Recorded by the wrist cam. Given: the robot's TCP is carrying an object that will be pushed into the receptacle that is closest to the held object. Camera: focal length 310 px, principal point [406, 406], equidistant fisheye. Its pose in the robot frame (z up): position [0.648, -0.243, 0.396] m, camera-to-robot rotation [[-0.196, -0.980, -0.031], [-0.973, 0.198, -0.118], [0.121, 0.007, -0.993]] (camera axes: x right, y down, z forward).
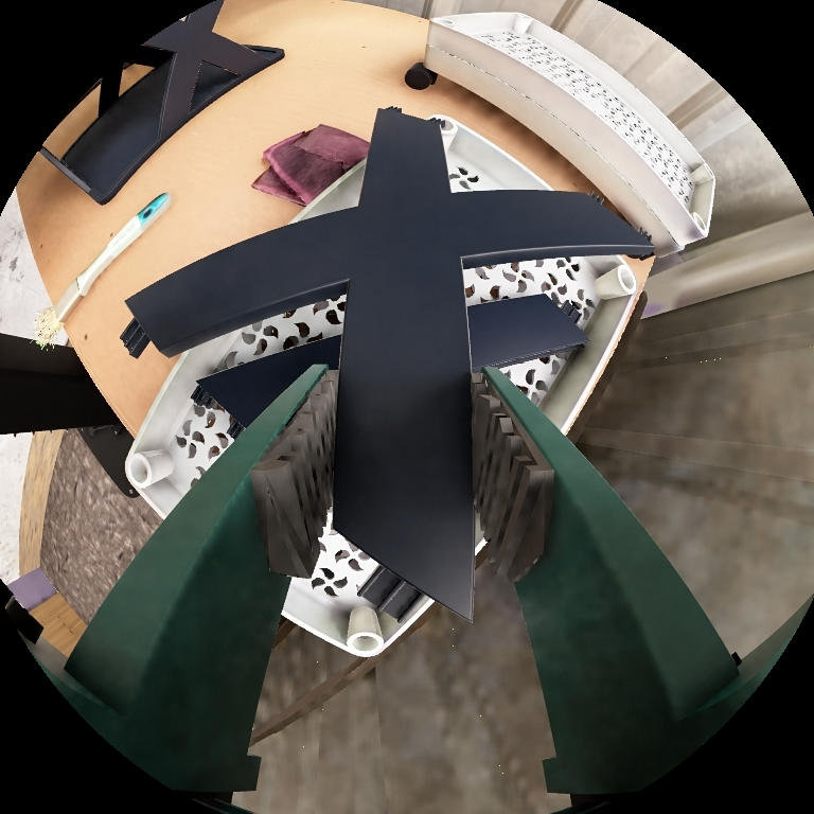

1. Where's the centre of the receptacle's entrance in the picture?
[406, 351]
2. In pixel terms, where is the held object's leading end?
[405, 243]
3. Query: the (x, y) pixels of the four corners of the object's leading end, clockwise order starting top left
[119, 327], [388, 113], [650, 247], [443, 639]
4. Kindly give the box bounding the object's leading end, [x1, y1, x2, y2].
[119, 113, 650, 639]
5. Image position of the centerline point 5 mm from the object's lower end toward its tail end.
[405, 232]
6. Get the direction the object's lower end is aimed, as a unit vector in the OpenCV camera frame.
[-0.03, 0.24, 0.97]
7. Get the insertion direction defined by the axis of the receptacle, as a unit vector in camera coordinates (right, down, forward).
[-0.12, -0.01, 0.99]
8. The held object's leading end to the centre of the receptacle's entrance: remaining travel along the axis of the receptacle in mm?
Can't tell exactly when looking along the axis: about 37 to 52 mm. A side view would settle it.
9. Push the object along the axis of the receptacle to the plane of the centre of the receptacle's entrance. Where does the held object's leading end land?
[394, 288]
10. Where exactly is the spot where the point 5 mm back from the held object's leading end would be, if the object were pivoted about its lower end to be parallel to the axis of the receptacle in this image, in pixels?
[406, 236]
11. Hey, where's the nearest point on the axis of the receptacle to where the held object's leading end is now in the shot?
[423, 328]
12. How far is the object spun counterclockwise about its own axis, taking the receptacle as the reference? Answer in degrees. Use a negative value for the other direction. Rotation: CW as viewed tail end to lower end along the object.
0
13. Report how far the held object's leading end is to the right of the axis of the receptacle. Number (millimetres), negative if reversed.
-14.9
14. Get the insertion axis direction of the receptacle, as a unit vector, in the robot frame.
[0.00, 0.00, -1.00]
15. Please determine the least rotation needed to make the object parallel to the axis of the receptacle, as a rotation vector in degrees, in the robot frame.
[2, -15, 0]
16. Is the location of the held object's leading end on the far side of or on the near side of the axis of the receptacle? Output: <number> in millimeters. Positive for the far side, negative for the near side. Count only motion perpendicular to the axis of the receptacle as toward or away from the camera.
25.6
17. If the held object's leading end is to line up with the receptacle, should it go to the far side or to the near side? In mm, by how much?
Near side, 25.6 mm
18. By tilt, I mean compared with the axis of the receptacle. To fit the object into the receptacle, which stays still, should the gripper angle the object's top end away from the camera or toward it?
Angle the top end 12 degrees toward the camera.
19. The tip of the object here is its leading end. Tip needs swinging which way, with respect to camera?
Away from the camera.
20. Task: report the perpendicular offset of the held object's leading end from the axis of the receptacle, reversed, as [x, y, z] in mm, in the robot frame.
[-29.6, 0.3, 0.0]
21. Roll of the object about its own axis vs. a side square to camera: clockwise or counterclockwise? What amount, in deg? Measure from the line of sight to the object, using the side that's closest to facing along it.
Clockwise, 36°
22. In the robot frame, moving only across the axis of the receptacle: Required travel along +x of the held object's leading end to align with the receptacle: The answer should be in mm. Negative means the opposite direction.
-29.6
